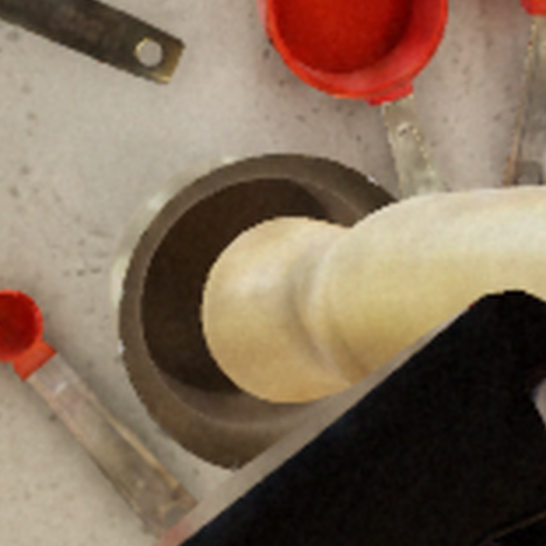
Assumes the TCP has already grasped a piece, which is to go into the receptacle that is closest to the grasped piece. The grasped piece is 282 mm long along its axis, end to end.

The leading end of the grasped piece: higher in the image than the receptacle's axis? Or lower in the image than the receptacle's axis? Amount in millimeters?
3.1 mm higher
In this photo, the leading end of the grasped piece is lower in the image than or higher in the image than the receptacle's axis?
Higher
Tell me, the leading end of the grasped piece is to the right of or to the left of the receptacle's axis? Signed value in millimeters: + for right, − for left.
-1.1
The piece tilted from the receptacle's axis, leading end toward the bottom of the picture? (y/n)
Yes
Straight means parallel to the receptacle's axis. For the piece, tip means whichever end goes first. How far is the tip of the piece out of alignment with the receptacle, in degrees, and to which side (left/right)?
9 degrees, left
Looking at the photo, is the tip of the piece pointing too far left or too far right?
It's pointing too far left.
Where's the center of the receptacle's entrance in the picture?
(284,314)
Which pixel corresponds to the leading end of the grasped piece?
(291,309)
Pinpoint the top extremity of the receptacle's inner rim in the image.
(286,156)
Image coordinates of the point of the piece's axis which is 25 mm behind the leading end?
(321,308)
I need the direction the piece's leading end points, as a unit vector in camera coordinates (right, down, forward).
[-0.41, 0.14, 0.90]
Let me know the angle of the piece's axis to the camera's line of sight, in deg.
15
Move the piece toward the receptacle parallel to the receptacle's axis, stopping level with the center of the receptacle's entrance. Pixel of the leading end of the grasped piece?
(280,301)
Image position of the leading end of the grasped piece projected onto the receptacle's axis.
(296,322)
